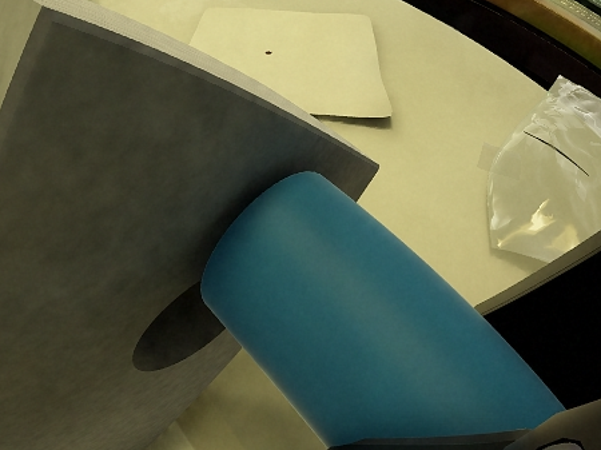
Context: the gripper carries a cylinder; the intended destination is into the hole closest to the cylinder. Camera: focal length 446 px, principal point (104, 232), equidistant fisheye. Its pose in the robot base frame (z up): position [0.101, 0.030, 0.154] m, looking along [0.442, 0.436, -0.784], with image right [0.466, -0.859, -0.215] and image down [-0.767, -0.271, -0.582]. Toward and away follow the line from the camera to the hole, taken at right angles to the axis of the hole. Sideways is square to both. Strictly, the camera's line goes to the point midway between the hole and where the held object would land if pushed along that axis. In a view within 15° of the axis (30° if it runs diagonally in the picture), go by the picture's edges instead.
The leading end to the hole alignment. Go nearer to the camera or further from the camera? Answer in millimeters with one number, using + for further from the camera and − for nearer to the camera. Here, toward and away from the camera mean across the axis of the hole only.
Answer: +11
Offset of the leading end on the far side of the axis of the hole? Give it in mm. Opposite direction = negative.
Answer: -11
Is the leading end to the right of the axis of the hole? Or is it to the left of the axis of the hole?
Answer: Right
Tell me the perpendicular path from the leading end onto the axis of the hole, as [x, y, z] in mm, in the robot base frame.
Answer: [-11.5, 6.9, -16.5]
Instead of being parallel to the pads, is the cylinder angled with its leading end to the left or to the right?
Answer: Left
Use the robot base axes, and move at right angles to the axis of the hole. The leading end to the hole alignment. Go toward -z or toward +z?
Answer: -z
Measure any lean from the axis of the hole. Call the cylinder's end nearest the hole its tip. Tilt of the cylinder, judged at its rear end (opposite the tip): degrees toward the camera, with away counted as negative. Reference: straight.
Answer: 2°
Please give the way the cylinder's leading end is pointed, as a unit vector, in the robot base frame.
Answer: [0.52, 0.85, -0.03]
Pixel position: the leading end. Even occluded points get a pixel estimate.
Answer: (267, 243)
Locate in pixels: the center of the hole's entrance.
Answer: (199, 321)
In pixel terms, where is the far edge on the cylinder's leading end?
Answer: (281, 270)
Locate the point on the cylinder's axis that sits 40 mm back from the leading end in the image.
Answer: (440, 422)
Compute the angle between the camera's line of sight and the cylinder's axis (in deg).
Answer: 66°
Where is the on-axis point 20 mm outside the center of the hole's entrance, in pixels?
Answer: (264, 401)
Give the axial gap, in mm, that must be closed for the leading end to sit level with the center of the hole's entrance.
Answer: 2 mm
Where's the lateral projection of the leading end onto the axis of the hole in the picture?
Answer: (205, 329)
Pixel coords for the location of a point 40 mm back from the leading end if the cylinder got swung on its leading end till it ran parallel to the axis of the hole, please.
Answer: (436, 424)
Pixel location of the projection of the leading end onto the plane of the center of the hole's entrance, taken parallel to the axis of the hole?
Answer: (258, 234)
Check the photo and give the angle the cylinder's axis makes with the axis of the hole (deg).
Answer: 2°
